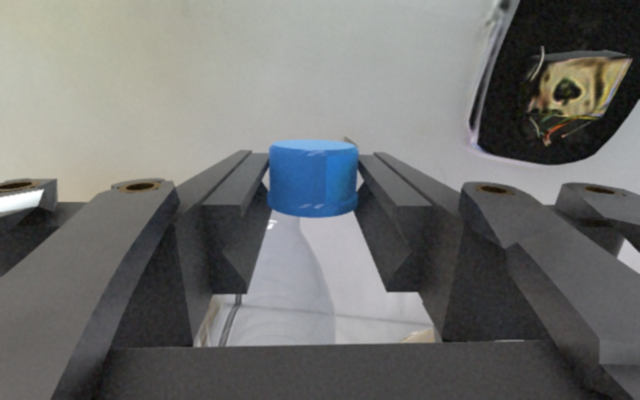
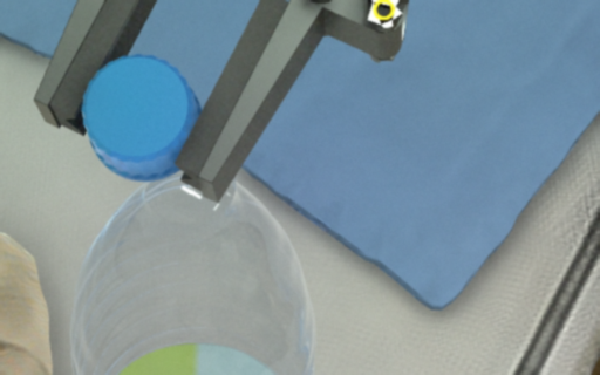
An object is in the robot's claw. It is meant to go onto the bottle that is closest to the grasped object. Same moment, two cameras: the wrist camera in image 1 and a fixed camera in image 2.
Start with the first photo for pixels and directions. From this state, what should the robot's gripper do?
Swing the object's tail end 17 degrees towards the camera, pivoting on its lower end. Shift the object 17.0 mm left and 7.1 mm away from the camera. Then push it straight on.
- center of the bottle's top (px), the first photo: (267, 207)
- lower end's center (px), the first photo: (312, 201)
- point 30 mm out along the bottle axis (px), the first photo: (266, 136)
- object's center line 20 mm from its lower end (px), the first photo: (313, 146)
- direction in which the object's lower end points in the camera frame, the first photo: [-0.03, 0.95, 0.31]
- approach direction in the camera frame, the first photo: [-0.08, 0.82, 0.57]
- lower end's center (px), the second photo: (146, 125)
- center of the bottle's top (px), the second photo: (189, 182)
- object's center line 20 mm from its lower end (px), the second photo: (137, 107)
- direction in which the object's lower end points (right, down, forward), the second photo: [0.05, 0.23, 0.97]
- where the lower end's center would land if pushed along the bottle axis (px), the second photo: (147, 141)
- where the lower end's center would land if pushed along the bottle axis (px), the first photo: (311, 219)
